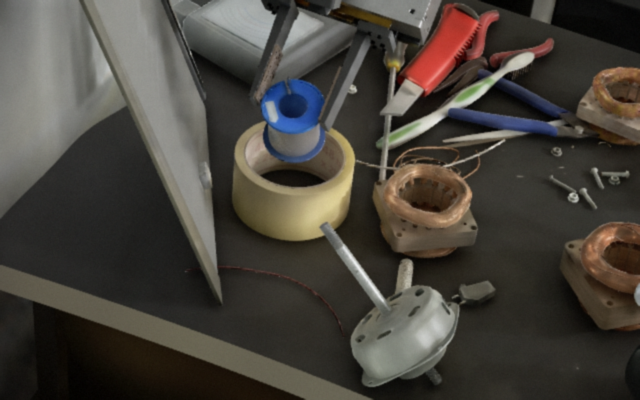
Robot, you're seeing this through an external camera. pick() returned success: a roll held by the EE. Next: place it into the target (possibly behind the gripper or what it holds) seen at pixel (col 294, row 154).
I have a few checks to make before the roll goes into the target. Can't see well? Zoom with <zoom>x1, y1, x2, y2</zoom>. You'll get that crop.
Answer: <zoom>220, 10, 430, 220</zoom>
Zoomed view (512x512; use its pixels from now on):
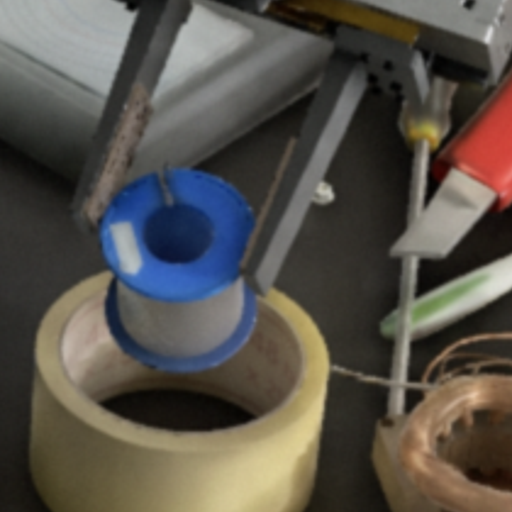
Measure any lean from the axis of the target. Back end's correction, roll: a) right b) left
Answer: a
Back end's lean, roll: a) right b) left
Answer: b
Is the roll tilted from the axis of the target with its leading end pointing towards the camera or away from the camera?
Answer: away
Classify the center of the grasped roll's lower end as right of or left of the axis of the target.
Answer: left
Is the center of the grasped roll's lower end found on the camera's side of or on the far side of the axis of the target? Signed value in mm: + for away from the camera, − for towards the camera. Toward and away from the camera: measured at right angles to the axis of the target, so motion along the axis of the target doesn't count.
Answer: -4.7
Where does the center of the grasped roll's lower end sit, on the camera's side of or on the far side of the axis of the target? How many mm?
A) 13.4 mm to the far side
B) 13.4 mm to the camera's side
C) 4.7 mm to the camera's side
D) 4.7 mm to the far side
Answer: C
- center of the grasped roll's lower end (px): (180, 308)
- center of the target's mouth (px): (182, 353)
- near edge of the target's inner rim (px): (174, 432)
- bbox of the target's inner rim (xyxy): [62, 277, 302, 432]
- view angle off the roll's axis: 33°
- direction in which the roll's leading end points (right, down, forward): [0.00, 0.50, 0.86]
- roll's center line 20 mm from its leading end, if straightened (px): (185, 260)
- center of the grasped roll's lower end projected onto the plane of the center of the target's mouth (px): (175, 361)
